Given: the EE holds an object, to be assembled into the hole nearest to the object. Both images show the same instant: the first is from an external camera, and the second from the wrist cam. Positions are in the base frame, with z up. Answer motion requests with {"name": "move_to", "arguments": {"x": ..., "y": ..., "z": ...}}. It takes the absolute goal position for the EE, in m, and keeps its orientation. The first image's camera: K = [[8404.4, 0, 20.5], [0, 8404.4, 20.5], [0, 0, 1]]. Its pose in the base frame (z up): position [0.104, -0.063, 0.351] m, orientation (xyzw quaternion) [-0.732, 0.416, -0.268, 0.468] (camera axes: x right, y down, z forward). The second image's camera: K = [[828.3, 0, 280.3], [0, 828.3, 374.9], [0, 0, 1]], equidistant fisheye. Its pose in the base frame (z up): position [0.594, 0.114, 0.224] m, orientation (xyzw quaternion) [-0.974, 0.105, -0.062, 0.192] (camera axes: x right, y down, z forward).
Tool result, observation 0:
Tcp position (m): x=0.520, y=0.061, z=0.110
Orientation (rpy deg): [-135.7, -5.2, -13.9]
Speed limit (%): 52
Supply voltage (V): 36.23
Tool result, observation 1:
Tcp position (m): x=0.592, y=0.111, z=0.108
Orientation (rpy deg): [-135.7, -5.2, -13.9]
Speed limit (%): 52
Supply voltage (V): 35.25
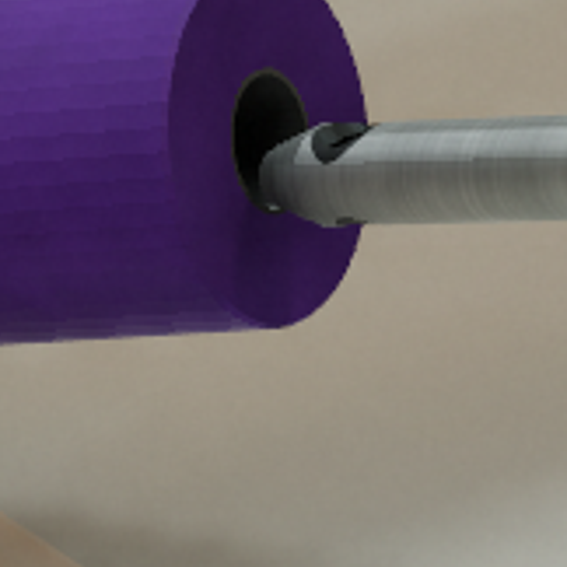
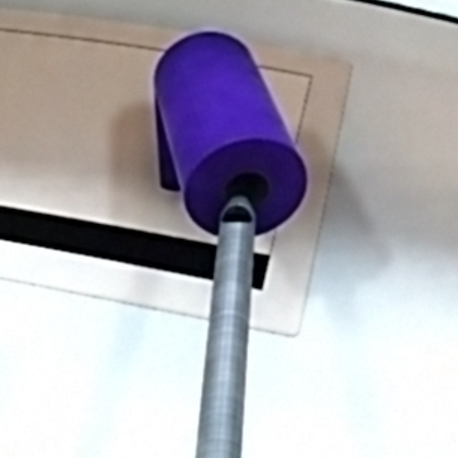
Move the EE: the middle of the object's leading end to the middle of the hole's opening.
{"name": "move_to", "arguments": {"x": 0.594, "y": 0.113, "z": 0.110}}
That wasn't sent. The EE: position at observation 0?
x=0.520, y=0.061, z=0.110
